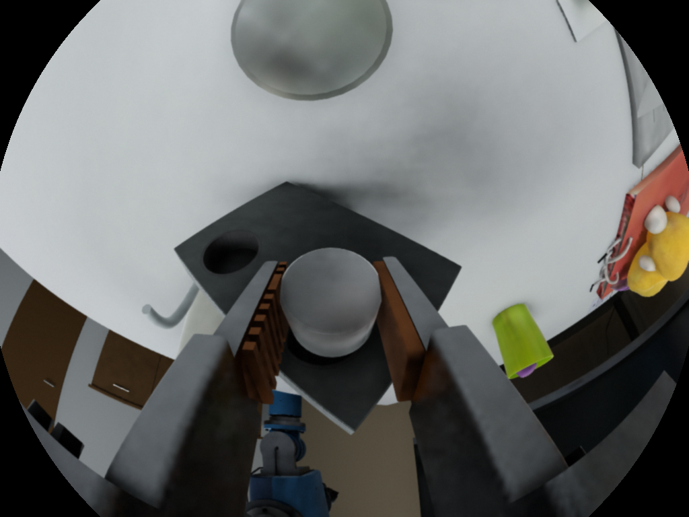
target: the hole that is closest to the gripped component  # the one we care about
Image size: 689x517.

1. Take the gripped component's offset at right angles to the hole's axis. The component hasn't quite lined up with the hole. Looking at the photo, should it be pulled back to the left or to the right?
It should be pulled back to the left.
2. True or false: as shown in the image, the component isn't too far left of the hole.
True
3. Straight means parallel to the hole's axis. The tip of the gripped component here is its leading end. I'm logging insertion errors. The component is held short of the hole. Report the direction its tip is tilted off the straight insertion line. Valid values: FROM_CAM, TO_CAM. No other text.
FROM_CAM
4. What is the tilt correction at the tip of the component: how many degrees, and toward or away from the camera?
6° toward the camera
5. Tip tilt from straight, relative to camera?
6° away from the camera.
